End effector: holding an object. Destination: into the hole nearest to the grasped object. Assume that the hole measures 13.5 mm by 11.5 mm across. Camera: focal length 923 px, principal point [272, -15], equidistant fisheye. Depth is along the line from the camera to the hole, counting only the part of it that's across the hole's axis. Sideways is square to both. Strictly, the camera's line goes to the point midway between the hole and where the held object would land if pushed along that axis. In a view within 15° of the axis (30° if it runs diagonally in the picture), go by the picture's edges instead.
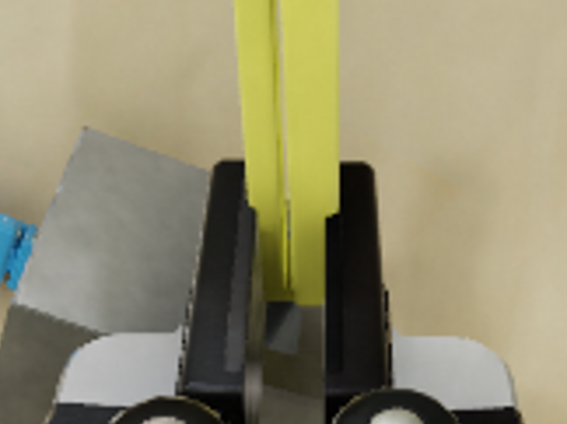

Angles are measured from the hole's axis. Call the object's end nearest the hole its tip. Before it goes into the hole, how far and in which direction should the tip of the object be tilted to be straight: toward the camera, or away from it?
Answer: 9° toward the camera
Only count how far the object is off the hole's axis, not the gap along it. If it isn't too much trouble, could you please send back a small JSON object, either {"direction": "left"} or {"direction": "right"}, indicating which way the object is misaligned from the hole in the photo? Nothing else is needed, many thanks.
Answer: {"direction": "right"}
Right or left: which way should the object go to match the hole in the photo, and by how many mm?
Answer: Left, 2.1 mm
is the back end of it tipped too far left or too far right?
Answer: left
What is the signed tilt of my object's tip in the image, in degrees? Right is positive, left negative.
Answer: 21°
